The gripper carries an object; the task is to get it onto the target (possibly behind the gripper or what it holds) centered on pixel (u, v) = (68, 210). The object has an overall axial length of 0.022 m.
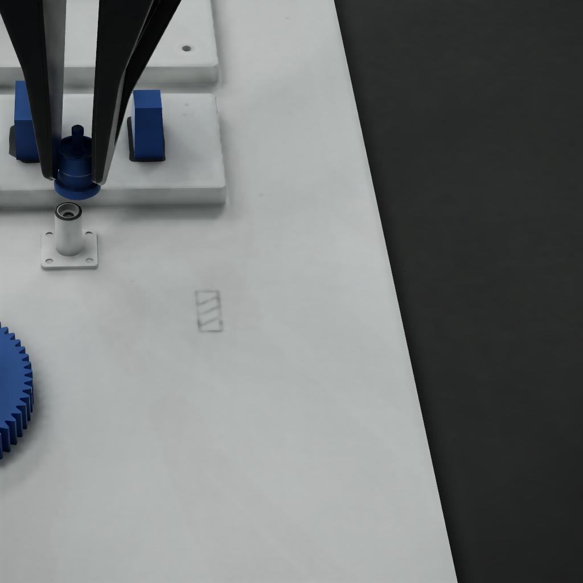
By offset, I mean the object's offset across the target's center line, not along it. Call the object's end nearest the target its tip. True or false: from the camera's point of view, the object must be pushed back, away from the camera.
False
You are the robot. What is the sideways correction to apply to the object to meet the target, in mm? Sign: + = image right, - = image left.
-3 mm
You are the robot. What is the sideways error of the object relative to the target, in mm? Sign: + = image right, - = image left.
+3 mm
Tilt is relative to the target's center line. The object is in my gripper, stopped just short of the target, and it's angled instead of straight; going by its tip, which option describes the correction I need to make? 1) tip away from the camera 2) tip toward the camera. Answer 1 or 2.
1
